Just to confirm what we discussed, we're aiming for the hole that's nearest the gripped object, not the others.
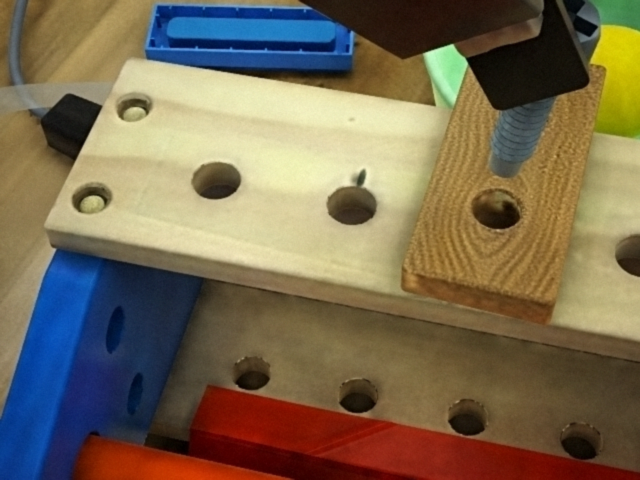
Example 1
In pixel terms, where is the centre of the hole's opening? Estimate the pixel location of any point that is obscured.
[497, 208]
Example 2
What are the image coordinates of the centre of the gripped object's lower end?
[504, 166]
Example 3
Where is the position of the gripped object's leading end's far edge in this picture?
[506, 154]
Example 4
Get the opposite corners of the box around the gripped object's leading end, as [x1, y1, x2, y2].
[487, 153, 520, 179]
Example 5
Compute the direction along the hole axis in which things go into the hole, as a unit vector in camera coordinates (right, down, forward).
[0.02, 0.60, 0.80]
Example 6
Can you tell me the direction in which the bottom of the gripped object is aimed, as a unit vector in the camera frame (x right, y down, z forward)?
[-0.11, 0.57, 0.81]
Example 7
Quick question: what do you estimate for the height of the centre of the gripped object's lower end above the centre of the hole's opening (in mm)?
17.4 mm
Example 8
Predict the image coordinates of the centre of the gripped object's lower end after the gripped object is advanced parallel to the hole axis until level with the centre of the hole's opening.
[496, 208]
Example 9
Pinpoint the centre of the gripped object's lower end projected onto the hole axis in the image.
[504, 166]
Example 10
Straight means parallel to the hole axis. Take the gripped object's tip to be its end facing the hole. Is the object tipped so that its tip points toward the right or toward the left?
Its tip points toward the left.
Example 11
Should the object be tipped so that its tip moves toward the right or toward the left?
Its tip should move toward the right.
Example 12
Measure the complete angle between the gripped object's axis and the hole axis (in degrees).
8°
